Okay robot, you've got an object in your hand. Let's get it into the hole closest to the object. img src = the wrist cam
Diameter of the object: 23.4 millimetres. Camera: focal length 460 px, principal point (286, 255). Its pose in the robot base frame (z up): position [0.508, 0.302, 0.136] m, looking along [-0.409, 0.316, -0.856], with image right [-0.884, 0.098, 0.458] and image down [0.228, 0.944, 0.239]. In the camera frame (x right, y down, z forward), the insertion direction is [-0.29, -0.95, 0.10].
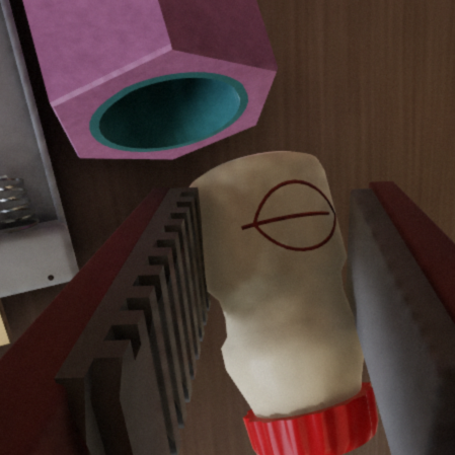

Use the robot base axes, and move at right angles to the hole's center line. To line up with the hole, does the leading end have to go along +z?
No
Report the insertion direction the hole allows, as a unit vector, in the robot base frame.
[0.00, -0.90, -0.44]
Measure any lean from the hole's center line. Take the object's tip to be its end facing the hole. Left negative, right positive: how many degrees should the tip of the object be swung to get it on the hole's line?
-3°
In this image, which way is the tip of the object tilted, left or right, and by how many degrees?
Right, 3 degrees
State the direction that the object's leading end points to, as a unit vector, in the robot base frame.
[-0.05, -0.90, -0.43]
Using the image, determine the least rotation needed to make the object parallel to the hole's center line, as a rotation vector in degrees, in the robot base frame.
[1, -1, 3]
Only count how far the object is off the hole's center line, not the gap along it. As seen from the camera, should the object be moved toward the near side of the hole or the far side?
far
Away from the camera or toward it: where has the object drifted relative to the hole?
Toward it
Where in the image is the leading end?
(253, 173)
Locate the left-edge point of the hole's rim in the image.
(102, 136)
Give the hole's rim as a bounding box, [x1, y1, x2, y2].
[99, 77, 239, 148]
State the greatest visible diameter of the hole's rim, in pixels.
143 px
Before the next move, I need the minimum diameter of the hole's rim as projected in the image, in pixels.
65 px
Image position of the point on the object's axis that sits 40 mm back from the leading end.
(311, 413)
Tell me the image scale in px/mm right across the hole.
5.8
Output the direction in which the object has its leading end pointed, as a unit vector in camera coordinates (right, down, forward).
[-0.24, -0.97, 0.11]
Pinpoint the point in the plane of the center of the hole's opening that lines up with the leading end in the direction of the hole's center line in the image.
(229, 96)
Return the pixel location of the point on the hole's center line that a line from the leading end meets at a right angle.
(194, 193)
